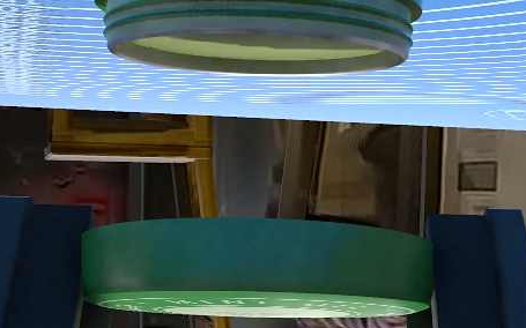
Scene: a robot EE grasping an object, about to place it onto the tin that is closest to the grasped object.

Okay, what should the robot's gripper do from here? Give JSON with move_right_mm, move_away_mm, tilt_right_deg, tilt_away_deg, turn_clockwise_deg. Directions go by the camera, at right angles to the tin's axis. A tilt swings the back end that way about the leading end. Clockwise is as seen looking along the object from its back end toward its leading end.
{"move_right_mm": -0.5, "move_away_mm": 4.6, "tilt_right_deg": 1, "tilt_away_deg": 12, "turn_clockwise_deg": 0}
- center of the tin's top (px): [259, 58]
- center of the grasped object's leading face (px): [259, 245]
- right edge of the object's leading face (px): [431, 250]
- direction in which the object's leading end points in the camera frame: [0.02, -0.99, 0.15]
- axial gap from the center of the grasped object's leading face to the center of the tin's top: 25.3 mm
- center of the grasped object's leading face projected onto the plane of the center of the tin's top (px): [263, 53]
